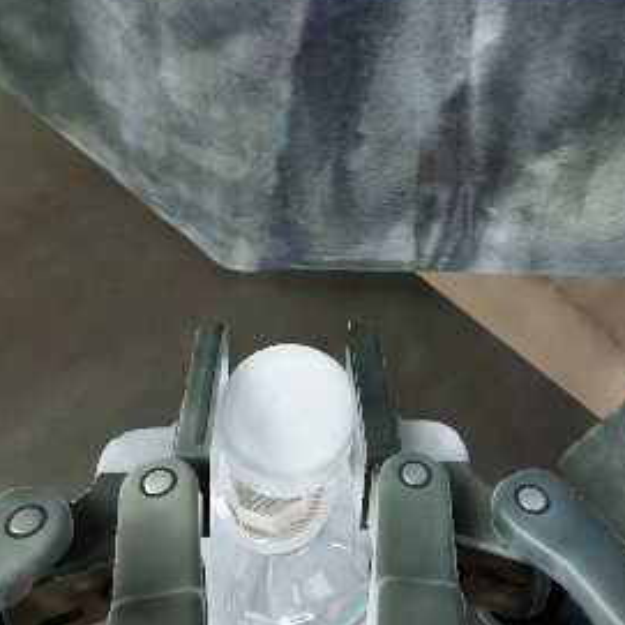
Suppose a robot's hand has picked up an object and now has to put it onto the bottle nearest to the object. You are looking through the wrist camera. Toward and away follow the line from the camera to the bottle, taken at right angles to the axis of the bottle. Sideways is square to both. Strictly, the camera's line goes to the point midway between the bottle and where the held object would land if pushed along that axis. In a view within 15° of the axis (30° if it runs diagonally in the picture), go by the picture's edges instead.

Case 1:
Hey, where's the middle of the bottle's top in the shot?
(269, 472)
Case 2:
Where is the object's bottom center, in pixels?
(287, 428)
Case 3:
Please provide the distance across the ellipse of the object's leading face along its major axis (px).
135
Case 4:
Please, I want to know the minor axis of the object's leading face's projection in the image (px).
131
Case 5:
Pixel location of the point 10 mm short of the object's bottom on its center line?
(289, 410)
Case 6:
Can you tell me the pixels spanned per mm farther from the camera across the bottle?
4.0
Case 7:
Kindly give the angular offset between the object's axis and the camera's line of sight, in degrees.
20
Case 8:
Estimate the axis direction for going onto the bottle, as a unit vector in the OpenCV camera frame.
[0.02, 0.63, 0.77]
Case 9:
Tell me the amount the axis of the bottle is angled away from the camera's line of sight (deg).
19
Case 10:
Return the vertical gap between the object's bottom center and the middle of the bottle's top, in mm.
29.3
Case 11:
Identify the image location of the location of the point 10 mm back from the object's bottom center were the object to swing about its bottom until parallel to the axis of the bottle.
(282, 409)
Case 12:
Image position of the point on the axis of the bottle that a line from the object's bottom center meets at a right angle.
(252, 428)
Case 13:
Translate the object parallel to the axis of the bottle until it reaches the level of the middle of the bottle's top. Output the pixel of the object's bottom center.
(299, 472)
